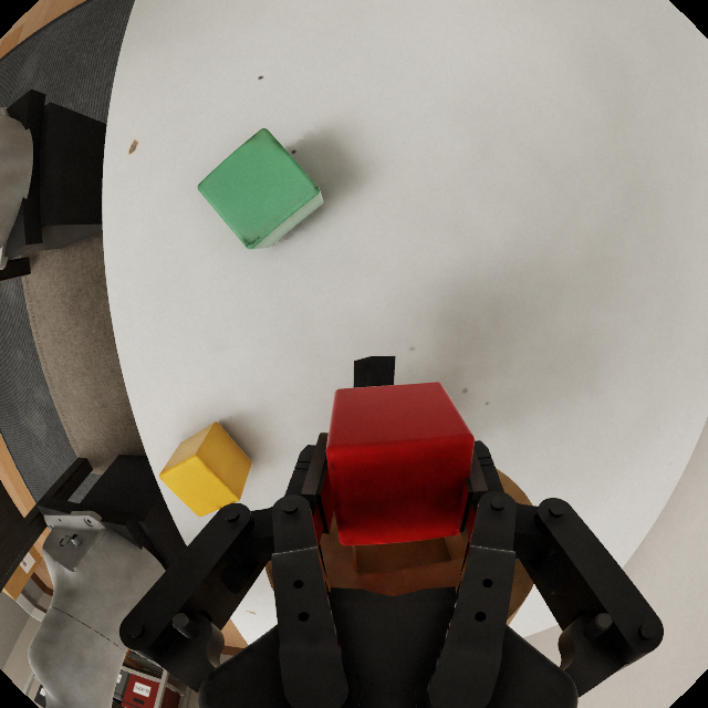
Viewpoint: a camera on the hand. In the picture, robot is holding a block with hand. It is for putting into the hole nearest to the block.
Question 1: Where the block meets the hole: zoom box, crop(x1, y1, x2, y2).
crop(230, 350, 520, 640)
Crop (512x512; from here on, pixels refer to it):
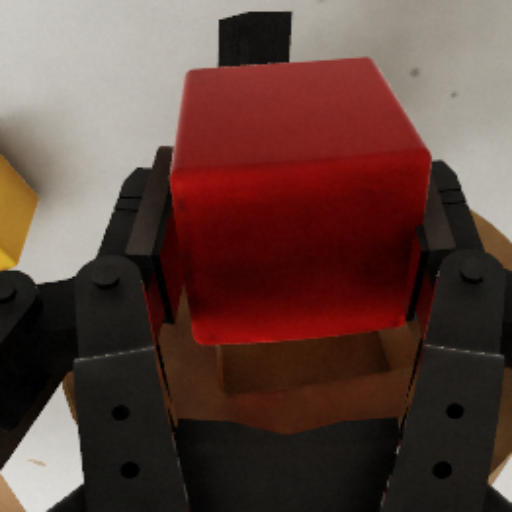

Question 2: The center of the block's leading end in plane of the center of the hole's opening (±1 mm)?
no

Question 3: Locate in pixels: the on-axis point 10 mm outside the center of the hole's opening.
(307, 284)

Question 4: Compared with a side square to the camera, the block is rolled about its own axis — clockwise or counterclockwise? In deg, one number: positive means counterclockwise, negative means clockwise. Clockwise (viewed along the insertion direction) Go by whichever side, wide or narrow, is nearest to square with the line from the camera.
6

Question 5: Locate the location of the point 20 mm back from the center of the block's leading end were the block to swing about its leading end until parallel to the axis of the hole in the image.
(291, 212)

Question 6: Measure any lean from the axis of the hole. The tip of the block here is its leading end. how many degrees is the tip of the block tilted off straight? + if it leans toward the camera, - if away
+2°

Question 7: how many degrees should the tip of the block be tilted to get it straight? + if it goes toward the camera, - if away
-2°

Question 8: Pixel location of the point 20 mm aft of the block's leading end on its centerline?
(292, 210)

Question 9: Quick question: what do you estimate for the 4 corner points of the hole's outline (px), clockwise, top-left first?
(210, 257), (372, 236), (422, 363), (218, 395)

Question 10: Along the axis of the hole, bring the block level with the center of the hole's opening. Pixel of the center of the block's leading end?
(293, 310)

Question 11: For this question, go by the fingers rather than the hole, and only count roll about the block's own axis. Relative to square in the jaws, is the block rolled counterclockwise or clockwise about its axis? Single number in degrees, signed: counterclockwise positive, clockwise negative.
5

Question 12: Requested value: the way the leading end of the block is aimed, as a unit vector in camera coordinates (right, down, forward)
[0.07, 0.95, 0.30]

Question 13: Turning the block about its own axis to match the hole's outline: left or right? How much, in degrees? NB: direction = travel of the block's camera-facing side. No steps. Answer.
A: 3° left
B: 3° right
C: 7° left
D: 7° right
B

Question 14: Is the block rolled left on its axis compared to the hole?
yes

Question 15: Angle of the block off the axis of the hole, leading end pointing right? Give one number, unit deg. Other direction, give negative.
-1

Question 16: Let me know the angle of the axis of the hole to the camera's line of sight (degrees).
40

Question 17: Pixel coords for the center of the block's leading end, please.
(292, 272)

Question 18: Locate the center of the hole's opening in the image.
(306, 309)

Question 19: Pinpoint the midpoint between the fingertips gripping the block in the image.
(289, 186)

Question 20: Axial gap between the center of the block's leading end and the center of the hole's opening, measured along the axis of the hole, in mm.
15 mm

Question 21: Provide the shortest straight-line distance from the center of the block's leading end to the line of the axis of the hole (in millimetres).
4
